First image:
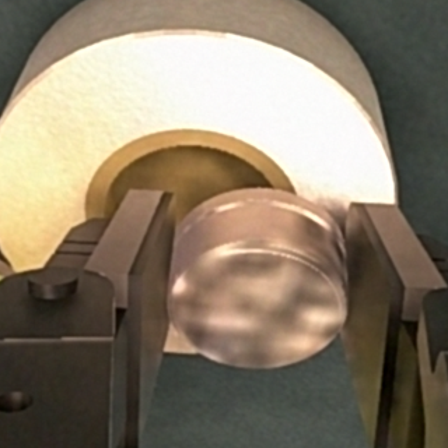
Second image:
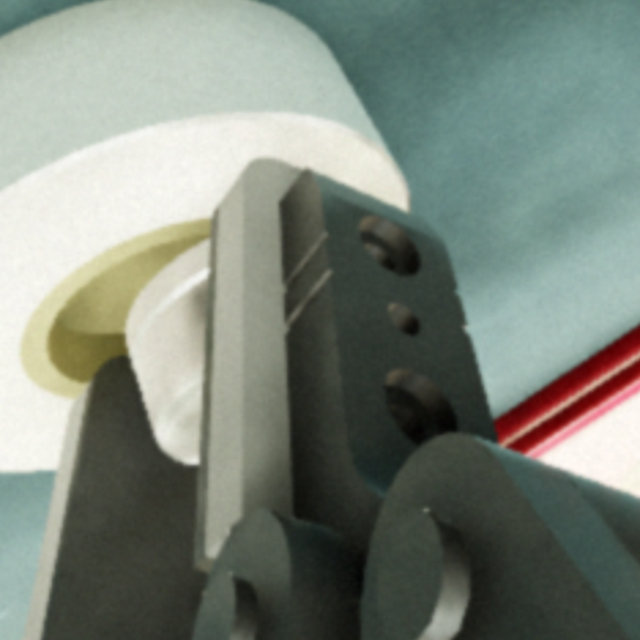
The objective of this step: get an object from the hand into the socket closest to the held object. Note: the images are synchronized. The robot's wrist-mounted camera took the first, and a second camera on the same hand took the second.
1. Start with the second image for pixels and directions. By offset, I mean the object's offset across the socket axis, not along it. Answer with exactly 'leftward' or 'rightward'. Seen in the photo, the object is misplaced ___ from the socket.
rightward
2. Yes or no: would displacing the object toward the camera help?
No
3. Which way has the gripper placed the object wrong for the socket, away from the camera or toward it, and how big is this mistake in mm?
Toward the camera, 6 mm.
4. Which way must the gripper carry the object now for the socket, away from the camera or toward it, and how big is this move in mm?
Away from the camera, 6 mm.
